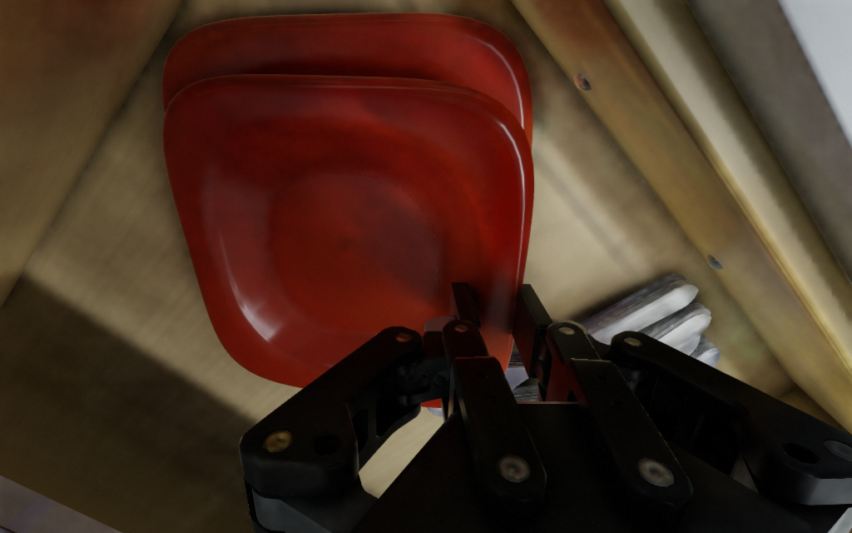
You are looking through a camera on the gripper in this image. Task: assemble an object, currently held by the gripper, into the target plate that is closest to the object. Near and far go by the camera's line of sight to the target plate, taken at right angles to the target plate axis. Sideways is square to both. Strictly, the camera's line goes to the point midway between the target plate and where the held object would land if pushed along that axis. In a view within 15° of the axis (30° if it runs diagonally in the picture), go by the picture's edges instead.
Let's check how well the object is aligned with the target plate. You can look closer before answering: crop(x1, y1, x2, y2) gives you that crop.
crop(150, 0, 640, 490)
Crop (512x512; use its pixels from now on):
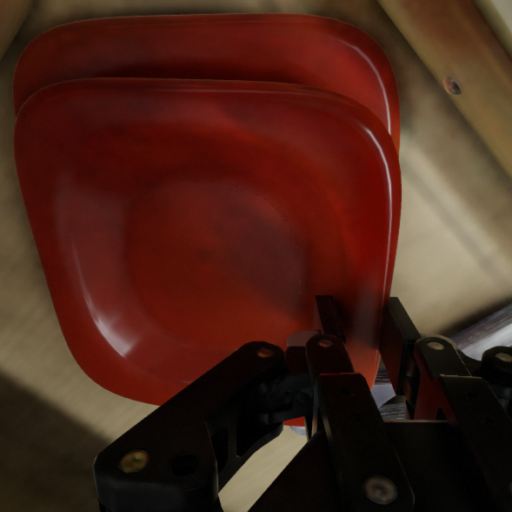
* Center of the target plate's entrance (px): (213, 225)
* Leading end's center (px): (213, 268)
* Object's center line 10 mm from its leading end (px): (205, 279)
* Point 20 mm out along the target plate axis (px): (203, 242)
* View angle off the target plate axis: 24°
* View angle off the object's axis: 34°
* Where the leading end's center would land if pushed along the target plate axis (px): (217, 259)
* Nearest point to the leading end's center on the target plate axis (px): (209, 233)

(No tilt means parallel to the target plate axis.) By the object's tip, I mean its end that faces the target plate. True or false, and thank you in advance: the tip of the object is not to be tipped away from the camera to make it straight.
False

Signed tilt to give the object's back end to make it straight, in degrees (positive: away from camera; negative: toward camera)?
-4°

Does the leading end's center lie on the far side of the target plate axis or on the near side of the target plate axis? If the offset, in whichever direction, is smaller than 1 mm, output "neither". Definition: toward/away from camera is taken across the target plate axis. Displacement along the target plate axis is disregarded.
Far side

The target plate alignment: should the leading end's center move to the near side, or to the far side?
Near side

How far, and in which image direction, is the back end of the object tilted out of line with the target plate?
7° to the left

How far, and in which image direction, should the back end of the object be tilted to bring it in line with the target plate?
7° to the right
